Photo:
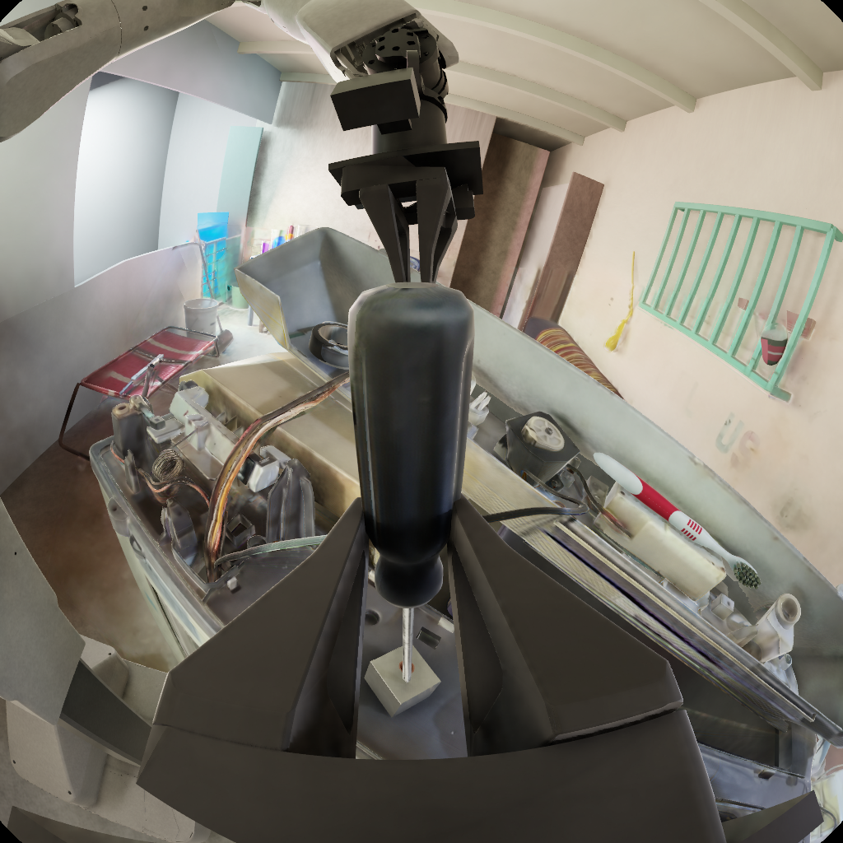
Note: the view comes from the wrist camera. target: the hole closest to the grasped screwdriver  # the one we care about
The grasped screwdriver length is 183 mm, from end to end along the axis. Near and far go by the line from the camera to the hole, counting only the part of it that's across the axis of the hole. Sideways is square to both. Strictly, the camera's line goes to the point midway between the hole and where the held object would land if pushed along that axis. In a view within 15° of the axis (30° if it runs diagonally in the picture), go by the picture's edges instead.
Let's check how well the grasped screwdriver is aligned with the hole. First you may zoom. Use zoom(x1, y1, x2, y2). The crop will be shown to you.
zoom(380, 650, 480, 750)
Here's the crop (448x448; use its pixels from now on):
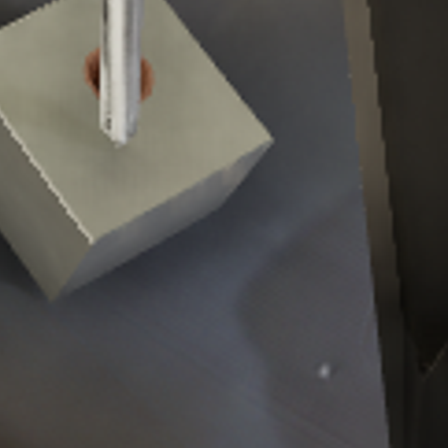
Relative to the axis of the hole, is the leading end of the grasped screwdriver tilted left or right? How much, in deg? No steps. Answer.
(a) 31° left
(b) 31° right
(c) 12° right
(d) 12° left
c
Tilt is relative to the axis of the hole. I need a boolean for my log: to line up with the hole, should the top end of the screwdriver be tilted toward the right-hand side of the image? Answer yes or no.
yes
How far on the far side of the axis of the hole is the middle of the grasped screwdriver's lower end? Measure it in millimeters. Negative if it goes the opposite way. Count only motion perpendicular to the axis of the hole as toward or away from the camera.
-8.2
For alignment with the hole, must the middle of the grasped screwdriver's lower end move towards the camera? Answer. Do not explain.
no
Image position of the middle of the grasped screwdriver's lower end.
(119, 143)
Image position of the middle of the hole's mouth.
(118, 75)
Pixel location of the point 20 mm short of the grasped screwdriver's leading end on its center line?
(117, 73)
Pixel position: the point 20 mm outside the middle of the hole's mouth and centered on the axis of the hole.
(158, 4)
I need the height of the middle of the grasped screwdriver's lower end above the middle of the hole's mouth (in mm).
0.7
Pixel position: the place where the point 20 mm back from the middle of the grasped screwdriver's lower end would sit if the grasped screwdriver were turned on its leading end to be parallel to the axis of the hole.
(160, 77)
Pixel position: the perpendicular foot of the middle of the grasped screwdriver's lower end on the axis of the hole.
(120, 72)
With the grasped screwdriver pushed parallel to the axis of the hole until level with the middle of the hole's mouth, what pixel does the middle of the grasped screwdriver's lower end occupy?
(117, 145)
